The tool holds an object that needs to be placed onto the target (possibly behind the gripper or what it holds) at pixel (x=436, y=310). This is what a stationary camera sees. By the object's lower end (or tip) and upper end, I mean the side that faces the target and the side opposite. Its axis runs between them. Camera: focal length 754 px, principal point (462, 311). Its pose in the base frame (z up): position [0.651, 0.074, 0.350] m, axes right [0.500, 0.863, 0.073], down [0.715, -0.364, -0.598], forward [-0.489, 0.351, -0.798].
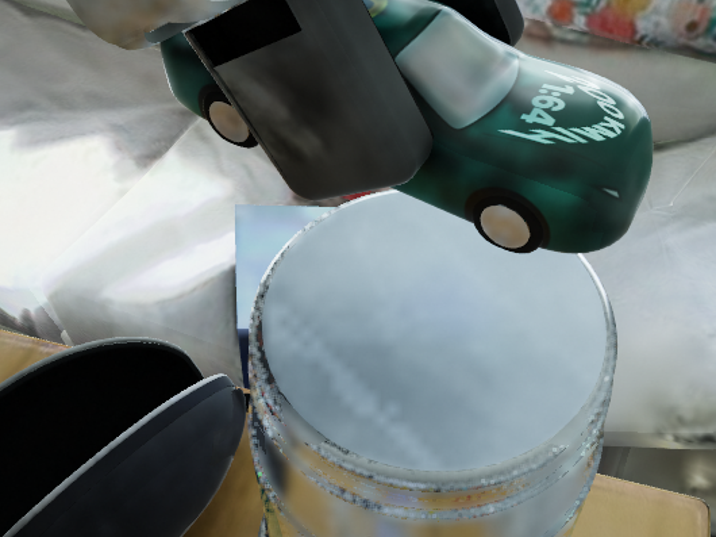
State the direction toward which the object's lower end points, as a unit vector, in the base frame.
[0.03, -0.01, -1.00]

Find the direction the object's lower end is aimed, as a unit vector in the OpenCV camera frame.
[-0.06, 0.62, 0.78]

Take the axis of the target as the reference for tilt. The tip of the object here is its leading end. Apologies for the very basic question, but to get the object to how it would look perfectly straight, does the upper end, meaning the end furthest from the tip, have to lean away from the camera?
No

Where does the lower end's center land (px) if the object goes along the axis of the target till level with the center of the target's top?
(400, 276)

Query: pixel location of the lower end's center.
(402, 139)

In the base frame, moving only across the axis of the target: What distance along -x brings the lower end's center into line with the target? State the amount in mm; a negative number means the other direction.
-9.8

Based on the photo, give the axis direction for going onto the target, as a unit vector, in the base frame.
[0.00, 0.00, -1.00]

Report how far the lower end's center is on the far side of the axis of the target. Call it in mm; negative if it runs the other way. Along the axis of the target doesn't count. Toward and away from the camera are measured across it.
7.4

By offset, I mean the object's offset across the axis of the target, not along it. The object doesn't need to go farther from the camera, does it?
No, it doesn't.

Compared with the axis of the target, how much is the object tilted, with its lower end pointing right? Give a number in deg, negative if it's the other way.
1

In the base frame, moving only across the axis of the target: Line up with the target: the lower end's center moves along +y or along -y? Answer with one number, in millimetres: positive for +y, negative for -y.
2.0
